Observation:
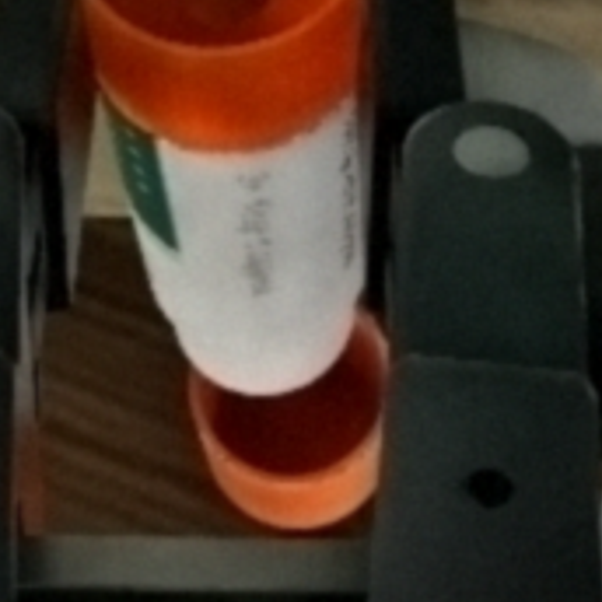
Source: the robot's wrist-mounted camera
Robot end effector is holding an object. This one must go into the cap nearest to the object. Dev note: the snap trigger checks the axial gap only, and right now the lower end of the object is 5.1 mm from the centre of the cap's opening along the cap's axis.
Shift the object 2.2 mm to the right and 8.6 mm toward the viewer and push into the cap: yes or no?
Yes. It's already straight, so go ahead.
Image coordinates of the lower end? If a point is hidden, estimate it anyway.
[263, 302]
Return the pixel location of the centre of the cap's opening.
[291, 378]
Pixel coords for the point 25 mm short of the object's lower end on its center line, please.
[255, 233]
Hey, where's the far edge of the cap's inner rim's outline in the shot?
[277, 287]
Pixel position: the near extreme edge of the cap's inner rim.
[305, 475]
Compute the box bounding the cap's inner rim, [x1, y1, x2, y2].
[199, 288, 383, 473]
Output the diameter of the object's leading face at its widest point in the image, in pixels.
183 px
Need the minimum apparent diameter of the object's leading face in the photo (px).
179 px
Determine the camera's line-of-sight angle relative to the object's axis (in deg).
18 degrees
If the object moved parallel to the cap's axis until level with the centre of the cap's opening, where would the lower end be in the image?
[265, 315]
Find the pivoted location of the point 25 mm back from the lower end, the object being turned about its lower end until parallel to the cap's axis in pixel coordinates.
[251, 230]
